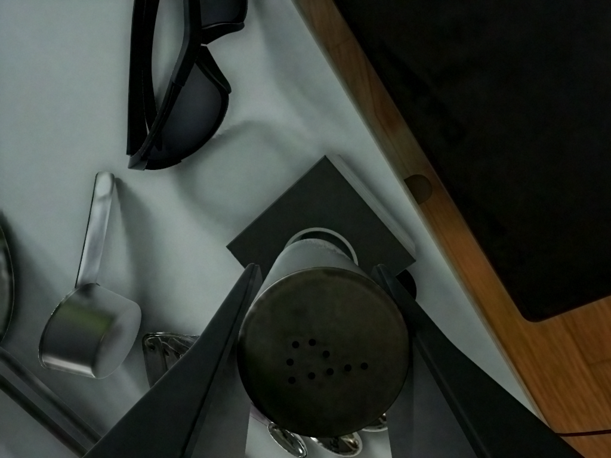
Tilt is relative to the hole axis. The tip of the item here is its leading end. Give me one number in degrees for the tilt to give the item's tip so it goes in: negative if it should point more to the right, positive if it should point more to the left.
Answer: -15°
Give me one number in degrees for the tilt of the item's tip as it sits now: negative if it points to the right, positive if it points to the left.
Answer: +15°
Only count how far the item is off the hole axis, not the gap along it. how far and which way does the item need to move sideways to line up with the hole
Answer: 3.0 mm left
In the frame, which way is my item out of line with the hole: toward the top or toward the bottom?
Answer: top
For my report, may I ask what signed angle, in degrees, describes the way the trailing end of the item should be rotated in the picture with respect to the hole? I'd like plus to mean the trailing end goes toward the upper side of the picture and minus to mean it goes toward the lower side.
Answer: -9°
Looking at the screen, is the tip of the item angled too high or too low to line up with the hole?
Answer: Too low
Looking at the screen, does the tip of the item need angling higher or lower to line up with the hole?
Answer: Higher
